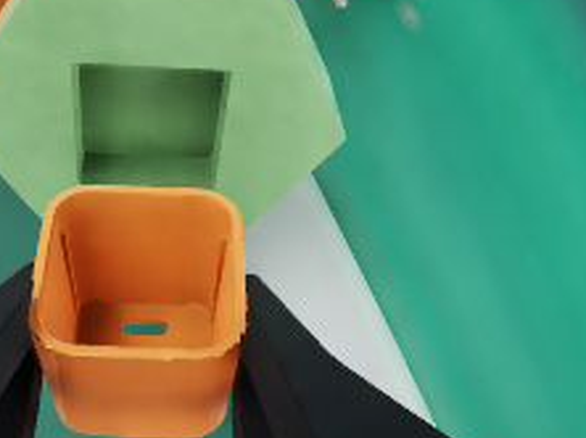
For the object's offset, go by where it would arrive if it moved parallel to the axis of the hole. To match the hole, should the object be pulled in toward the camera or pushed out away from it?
Pushed out

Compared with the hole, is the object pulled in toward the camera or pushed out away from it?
Pulled in

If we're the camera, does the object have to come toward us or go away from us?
away from us

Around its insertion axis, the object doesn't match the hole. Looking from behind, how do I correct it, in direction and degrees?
Clockwise by 2°

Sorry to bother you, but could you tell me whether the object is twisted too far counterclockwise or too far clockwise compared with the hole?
Counterclockwise

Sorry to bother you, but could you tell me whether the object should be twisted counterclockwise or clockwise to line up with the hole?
Clockwise
